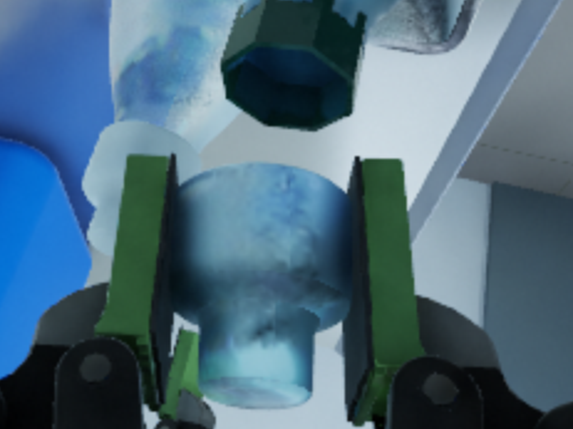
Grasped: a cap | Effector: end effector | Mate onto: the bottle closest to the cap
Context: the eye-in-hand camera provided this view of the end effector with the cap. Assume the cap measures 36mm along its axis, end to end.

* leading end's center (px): (260, 206)
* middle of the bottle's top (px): (286, 89)
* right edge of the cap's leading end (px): (350, 215)
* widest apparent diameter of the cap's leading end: 182 px
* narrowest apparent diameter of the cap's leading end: 87 px
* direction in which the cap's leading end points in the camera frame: [0.09, -0.84, 0.53]
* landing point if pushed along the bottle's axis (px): (287, 101)
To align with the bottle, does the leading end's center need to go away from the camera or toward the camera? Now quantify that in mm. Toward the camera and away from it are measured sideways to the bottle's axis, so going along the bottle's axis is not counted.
toward, 3.9 mm
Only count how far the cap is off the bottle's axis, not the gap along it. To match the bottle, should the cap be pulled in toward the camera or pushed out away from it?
Pulled in
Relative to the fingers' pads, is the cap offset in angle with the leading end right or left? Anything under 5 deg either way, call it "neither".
neither
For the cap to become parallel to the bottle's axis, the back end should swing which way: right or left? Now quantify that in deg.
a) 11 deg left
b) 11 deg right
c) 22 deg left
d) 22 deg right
a
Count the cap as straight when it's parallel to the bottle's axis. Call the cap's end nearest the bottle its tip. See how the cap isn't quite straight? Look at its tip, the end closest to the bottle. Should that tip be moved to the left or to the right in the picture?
Right
